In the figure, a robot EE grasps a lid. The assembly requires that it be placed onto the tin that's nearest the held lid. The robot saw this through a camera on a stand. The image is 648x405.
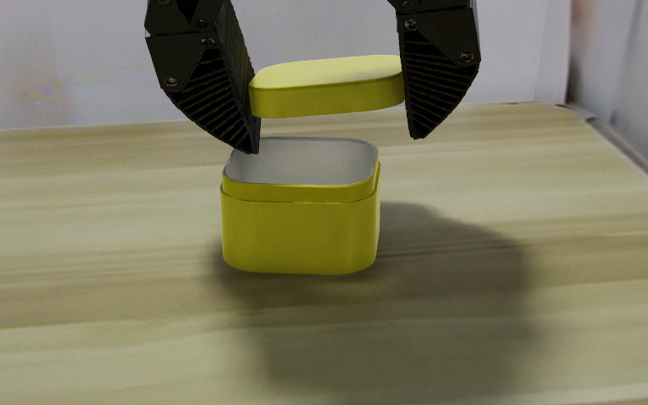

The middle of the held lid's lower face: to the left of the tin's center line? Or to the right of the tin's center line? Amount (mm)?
10.8 mm right
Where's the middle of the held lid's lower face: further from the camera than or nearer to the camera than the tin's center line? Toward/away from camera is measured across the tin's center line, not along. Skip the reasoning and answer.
Further
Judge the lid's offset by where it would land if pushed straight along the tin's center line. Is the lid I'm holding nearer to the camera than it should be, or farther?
It's farther than it should be.
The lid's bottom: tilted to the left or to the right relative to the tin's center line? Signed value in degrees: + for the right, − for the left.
5
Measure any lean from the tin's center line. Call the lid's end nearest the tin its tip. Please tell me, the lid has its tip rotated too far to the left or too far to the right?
Too far to the right.
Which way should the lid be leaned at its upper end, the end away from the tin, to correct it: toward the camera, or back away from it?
Toward the camera
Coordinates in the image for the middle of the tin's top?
x=301, y=159
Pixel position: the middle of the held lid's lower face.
x=330, y=99
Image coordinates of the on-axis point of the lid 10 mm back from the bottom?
x=328, y=72
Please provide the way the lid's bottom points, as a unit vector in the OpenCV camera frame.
[0.10, 0.96, 0.26]
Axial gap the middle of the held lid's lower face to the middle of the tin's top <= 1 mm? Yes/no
No
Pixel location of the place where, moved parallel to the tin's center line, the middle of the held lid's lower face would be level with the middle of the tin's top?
x=331, y=140
